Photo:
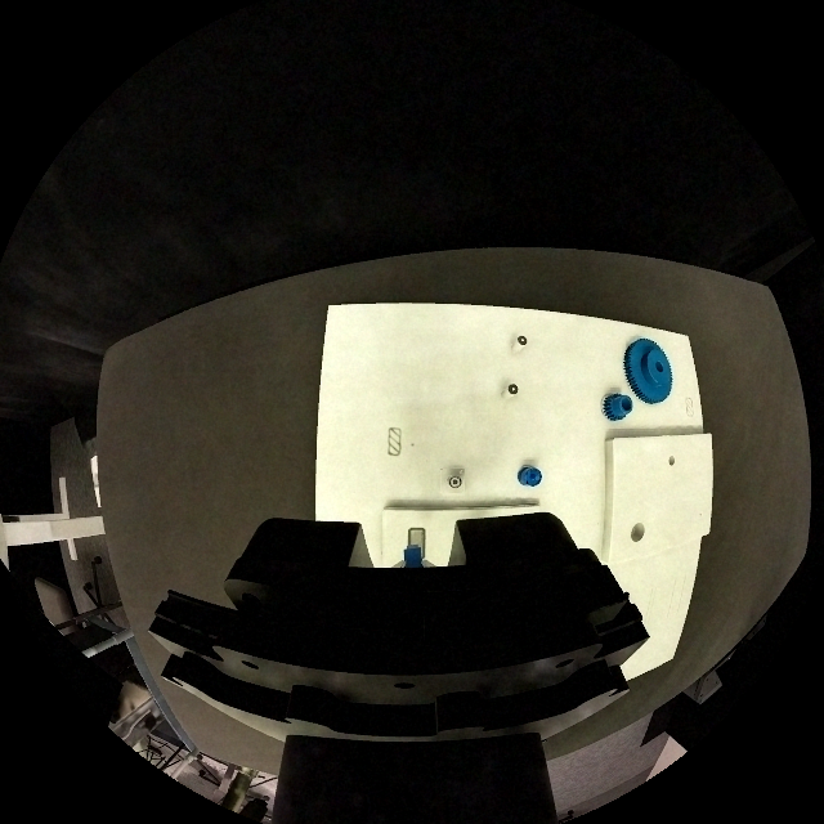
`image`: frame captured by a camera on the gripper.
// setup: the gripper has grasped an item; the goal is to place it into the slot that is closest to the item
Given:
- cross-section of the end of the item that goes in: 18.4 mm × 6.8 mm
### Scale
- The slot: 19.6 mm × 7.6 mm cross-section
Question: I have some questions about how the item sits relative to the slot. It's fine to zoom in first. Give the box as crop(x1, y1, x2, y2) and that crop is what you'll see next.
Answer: crop(350, 470, 480, 600)
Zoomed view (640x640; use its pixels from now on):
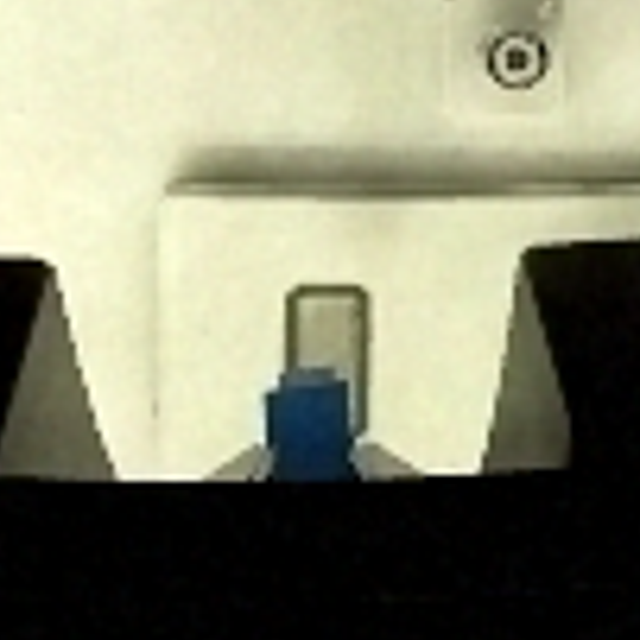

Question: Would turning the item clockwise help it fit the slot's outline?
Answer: Yes.

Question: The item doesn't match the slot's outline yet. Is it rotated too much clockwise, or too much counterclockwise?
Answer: It's rotated too much counterclockwise.

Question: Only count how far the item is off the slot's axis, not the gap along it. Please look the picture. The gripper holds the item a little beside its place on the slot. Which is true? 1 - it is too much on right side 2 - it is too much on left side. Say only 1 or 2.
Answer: 2

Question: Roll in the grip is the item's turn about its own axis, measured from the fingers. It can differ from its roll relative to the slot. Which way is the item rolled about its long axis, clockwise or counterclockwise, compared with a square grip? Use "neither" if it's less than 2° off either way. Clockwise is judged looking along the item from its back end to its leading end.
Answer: Counterclockwise
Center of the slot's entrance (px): [327, 364]
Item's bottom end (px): [314, 437]
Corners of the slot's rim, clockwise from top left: [301, 299], [354, 299], [352, 427], [299, 427]
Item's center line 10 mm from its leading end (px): [316, 469]
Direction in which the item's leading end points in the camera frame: [-0.01, 0.10, 0.99]

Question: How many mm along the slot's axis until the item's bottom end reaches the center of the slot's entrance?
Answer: Can't tell exactly from this far: roughly 31 to 54 mm. A closer look would settle it.
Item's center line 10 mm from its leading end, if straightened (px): [314, 464]
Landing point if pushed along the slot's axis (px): [315, 362]
